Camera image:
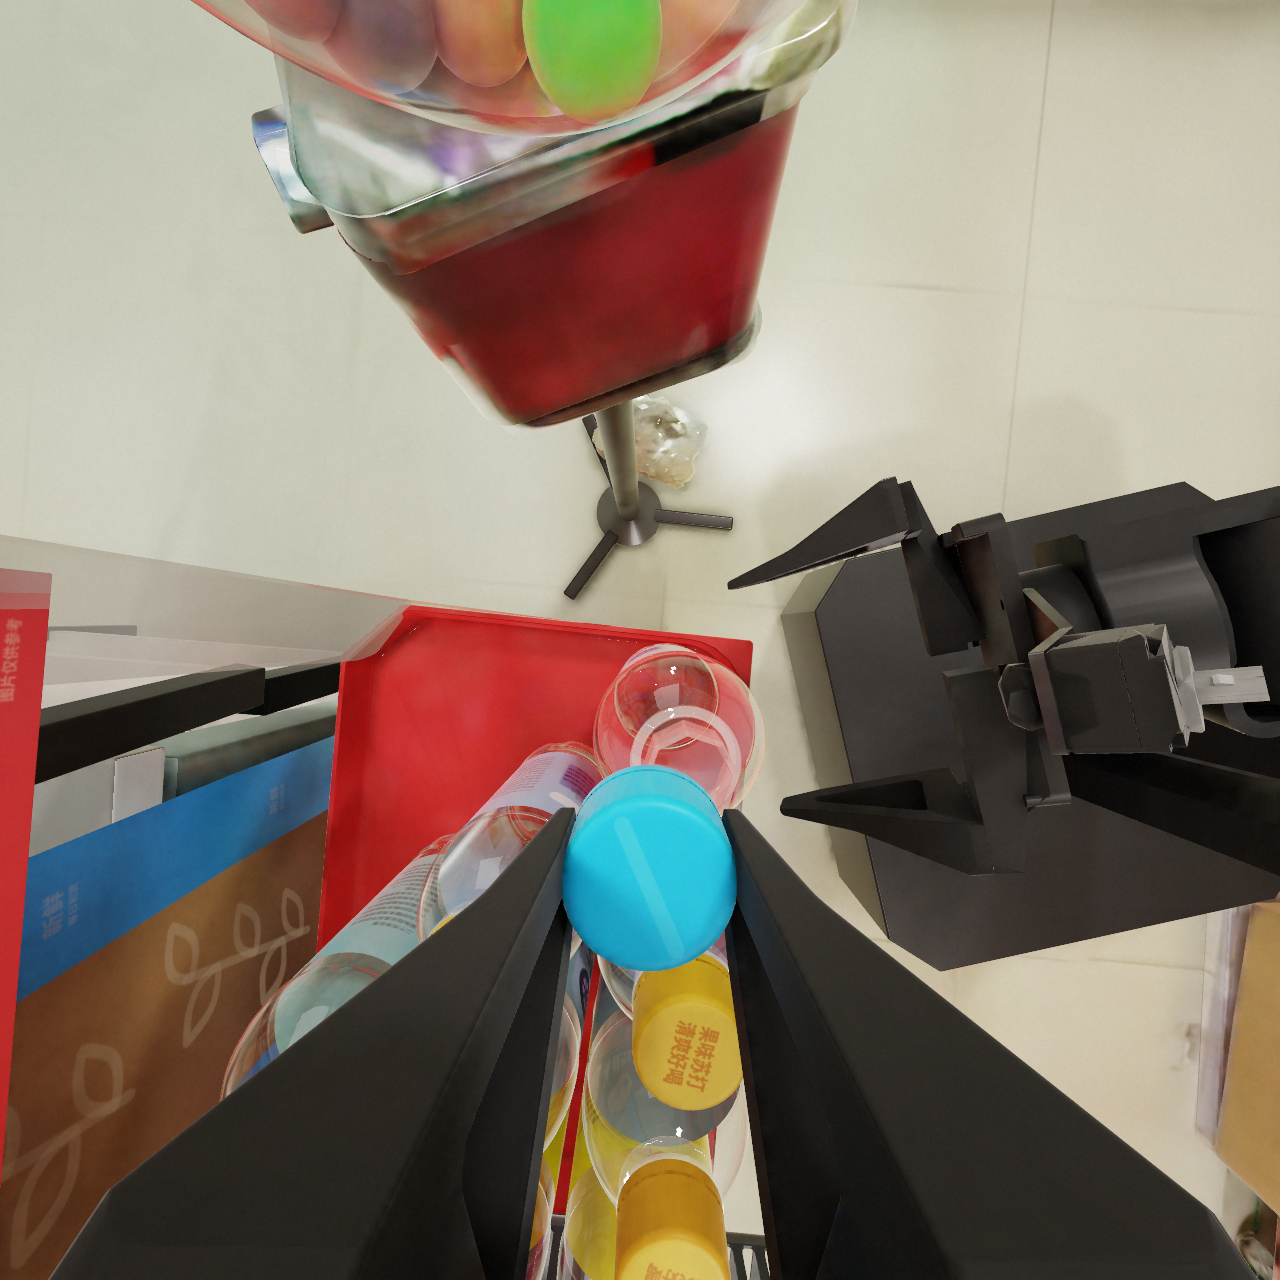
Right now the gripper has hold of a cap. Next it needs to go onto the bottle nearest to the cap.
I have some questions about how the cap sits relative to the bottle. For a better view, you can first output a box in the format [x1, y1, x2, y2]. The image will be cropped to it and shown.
[530, 640, 880, 990]
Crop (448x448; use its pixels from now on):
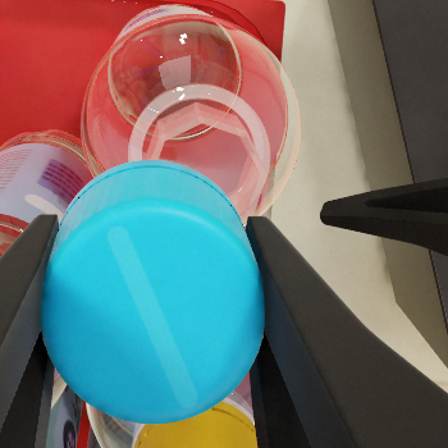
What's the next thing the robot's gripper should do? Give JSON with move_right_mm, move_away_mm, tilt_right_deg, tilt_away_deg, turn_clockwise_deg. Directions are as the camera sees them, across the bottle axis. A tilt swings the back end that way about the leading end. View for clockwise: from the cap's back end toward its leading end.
{"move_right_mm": 11.1, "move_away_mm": -2.2, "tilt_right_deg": 0, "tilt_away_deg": 0, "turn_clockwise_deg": 0}
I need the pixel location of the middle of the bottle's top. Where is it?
(205, 177)
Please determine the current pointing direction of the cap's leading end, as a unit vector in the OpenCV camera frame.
[0.01, -0.02, 1.00]
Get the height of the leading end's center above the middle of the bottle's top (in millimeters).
31.7
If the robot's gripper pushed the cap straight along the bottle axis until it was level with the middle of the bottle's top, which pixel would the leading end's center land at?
(150, 196)
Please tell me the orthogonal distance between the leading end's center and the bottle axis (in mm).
11.3
